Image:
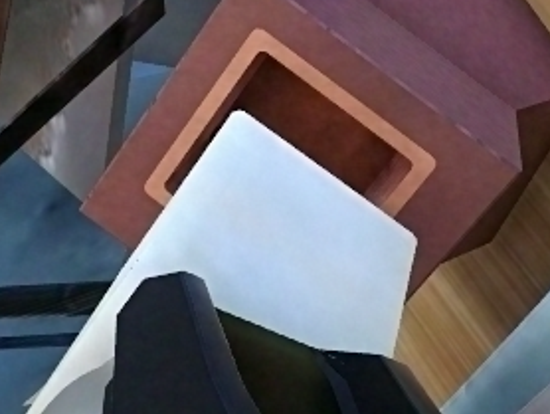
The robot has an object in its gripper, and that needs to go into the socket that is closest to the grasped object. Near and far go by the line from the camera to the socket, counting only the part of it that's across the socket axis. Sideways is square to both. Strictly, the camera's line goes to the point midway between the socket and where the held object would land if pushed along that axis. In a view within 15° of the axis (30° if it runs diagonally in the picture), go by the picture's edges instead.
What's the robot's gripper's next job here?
Swing the object's back end 6° away from the viewer, pivoting on its leading end. Move the object 4.1 mm to the left. Then push it straight in.
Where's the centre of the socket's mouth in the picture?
[284, 176]
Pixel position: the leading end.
[267, 253]
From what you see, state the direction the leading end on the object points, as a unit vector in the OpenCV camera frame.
[0.14, -0.16, 0.98]
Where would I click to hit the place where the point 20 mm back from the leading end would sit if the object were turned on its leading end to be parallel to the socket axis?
[235, 313]
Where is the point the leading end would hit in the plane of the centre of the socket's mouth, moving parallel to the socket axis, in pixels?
[303, 186]
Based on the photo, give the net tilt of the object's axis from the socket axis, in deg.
7°
